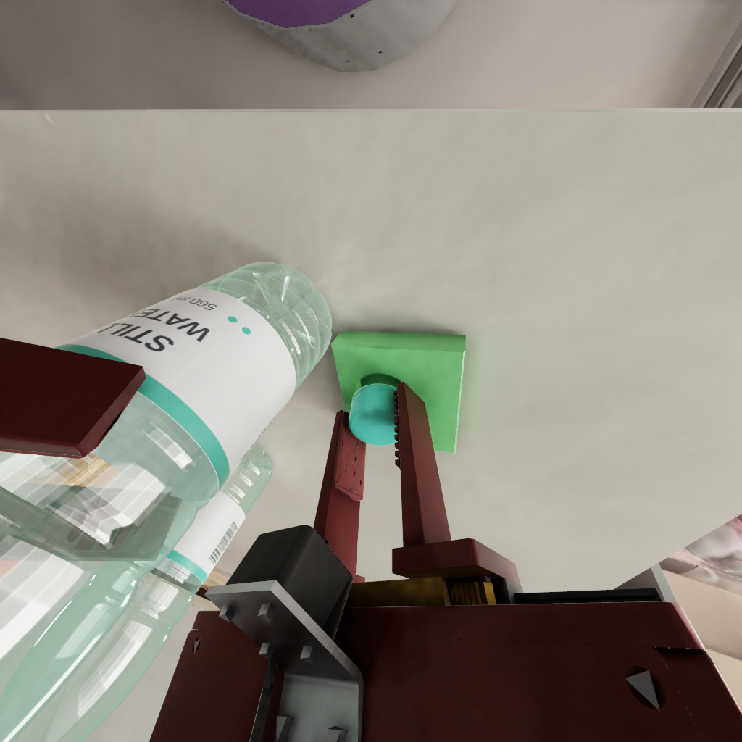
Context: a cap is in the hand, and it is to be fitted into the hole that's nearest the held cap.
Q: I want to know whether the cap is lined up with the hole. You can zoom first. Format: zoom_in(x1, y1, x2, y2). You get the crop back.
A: zoom_in(340, 350, 450, 460)
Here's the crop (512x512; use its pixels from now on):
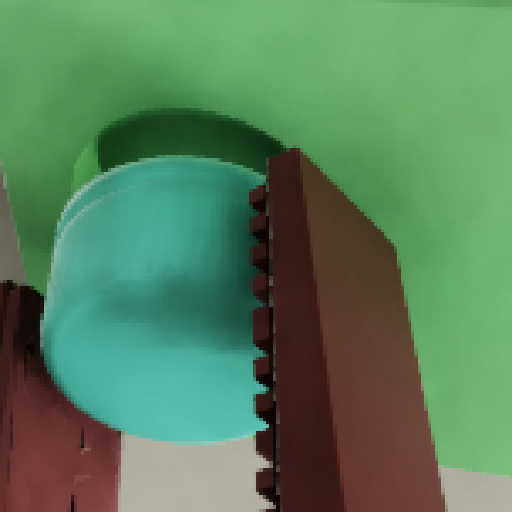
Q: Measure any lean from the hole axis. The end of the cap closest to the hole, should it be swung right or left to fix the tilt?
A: It should be swung right.
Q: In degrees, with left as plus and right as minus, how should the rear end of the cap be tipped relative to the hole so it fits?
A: +11°
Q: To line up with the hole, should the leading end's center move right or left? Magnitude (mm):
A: Left, 0.4 mm
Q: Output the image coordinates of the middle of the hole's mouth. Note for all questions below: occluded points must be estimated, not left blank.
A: (199, 217)
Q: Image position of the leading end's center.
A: (188, 255)
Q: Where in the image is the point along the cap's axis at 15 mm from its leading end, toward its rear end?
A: (179, 350)
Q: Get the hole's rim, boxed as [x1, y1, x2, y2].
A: [72, 107, 333, 315]
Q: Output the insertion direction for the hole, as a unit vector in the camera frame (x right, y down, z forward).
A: [0.28, -0.57, 0.77]
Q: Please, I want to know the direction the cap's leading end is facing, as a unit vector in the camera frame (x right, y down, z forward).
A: [0.10, -0.64, 0.76]
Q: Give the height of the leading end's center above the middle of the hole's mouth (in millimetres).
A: 6.8 mm
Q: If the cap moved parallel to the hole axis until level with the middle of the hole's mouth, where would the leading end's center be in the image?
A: (201, 219)
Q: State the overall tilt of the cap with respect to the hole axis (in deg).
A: 11°
